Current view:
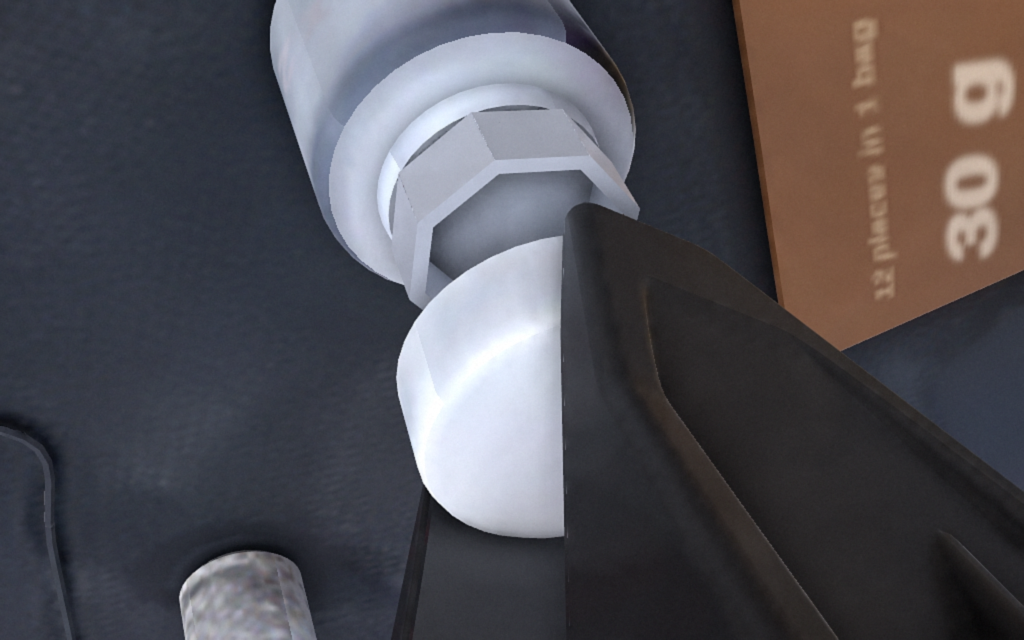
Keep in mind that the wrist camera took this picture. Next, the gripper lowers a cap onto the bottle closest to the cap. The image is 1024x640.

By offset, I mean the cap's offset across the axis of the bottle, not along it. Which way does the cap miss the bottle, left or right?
left
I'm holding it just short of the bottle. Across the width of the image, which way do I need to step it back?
To the right.
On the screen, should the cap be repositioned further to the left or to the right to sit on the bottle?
It should be repositioned further to the right.
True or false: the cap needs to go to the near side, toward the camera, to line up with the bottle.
True
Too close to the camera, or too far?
Too far.
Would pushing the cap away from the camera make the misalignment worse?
Yes
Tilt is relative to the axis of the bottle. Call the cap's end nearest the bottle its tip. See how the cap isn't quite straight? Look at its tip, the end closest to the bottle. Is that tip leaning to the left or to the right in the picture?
Right
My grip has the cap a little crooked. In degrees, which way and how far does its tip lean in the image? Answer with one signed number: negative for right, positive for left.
-2°
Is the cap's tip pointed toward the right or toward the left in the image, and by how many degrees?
Toward the right, 2°
